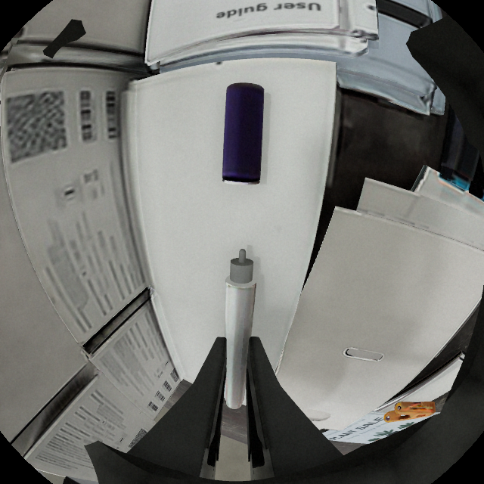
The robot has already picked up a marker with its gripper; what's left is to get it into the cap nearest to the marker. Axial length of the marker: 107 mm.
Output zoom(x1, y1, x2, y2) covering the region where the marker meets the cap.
zoom(170, 130, 390, 350)
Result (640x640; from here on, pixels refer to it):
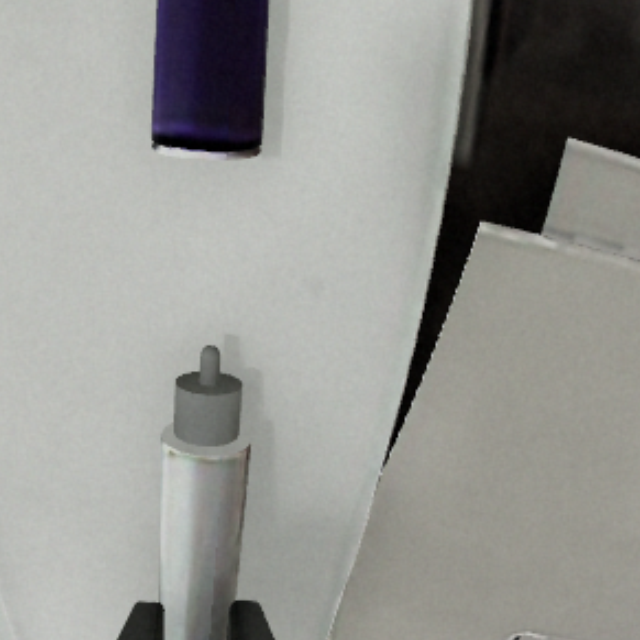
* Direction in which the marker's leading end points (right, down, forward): [0.05, -0.96, -0.26]
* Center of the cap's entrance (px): (206, 148)
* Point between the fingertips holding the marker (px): (195, 620)
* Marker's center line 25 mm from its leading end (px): (202, 505)
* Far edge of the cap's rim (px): (207, 139)
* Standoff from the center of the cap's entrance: 26.5 mm
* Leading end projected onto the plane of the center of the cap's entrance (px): (221, 149)
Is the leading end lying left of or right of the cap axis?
Right
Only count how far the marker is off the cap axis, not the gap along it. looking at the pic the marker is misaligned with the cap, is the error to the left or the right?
to the right
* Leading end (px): (210, 345)
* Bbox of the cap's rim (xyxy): [160, 139, 251, 158]
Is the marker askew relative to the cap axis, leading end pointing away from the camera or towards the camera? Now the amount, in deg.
13 deg away
